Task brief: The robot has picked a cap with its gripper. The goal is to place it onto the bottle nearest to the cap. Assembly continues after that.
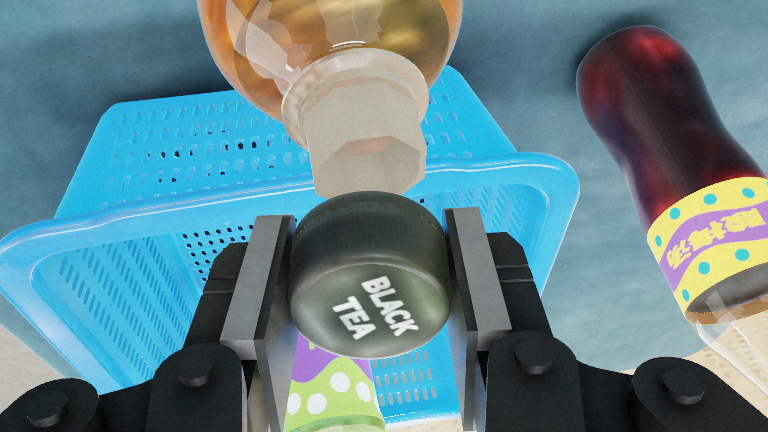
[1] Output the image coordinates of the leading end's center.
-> [369, 249]
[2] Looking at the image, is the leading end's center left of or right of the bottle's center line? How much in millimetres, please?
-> left, 3.5 mm
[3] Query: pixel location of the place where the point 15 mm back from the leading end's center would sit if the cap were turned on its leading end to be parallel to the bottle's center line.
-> [383, 317]
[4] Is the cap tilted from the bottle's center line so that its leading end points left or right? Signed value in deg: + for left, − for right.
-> -7
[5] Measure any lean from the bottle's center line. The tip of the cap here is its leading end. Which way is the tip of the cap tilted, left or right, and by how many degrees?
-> Right, 7 degrees
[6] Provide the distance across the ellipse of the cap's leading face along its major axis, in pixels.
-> 154 px
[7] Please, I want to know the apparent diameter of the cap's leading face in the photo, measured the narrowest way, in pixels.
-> 110 px
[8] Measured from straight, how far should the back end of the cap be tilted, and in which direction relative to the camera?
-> 14°, away from the camera
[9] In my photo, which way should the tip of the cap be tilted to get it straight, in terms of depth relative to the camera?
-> Toward the camera
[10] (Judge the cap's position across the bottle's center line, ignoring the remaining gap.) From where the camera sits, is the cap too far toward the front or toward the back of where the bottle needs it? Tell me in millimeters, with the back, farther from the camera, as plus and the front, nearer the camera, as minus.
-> +4.6 mm
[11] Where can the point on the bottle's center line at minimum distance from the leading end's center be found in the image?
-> [384, 232]
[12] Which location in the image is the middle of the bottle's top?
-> [370, 171]
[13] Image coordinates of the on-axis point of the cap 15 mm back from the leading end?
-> [370, 308]
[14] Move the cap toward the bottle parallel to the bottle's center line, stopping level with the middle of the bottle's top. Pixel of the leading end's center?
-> [356, 188]
